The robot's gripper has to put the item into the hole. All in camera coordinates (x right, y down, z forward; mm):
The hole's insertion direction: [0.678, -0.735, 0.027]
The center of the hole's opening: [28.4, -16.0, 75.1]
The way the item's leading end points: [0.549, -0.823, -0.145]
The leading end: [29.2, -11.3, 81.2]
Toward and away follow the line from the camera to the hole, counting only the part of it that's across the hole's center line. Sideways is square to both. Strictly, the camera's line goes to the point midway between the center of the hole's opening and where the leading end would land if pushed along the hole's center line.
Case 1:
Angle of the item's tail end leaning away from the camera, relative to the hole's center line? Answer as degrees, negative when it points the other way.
11

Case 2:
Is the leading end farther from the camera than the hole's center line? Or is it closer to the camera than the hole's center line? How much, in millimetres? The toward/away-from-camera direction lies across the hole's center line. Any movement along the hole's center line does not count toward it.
6.7 mm farther

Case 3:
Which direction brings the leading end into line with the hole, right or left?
left

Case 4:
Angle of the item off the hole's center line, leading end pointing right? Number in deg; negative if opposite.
-7
